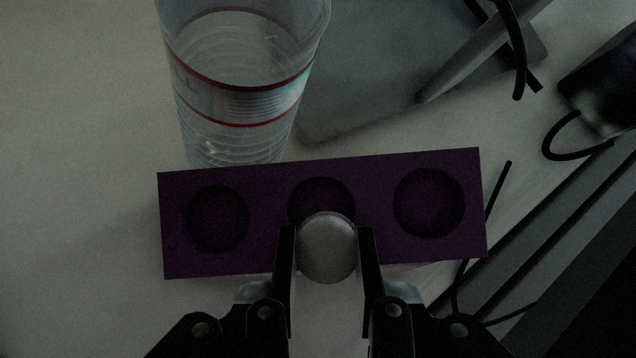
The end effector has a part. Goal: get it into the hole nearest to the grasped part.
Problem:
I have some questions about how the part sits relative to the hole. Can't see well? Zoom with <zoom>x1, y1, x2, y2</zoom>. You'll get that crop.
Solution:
<zoom>230, 158, 430, 358</zoom>
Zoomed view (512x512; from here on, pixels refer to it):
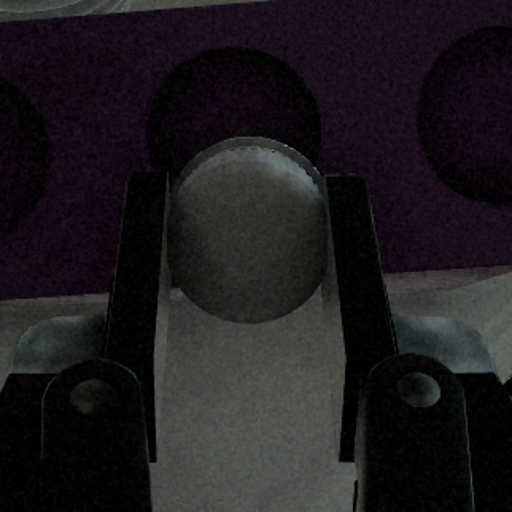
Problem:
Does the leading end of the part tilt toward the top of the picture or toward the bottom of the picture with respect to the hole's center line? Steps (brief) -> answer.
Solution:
Leading end at (249, 217)
10 mm back along its center line: (248, 233)
If it were straight, that would be at (248, 226)
The difference has a component of 7.3 px toward the bottom of the picture
At about 6.44 px/mm, that's 7.3 / 6.44 = 1.1 mm
Its tail end leans asin(1.1 / 10) = 6° that way, so its leading end points toward the top of the picture
=> Up
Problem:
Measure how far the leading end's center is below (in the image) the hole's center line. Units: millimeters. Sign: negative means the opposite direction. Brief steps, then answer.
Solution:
Leading end at (249, 217), hole at (231, 137)
Gap along the axis ≈ 15.1 mm
Pushed straight in, it lands at (251, 206)
Its miss has a component of 68.6 px toward the bottom of the picture
Scale that way ≈ 5.59 px/mm
Offset = 68.6 / 5.59 = 12.3 mm
=> +12.3
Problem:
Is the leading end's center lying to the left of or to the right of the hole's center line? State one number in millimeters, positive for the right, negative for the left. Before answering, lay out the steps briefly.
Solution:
Leading end at (249, 217), hole at (231, 137)
Gap along the axis ≈ 15.1 mm
Pushed straight in, it lands at (251, 206)
Its miss has a component of 19.3 px to the right
Scale that way ≈ 5.58 px/mm
Offset = 19.3 / 5.58 = 3.5 mm
=> +3.5
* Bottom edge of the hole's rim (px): (231, 229)
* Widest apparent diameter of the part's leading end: 166 px
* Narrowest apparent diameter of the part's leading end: 161 px
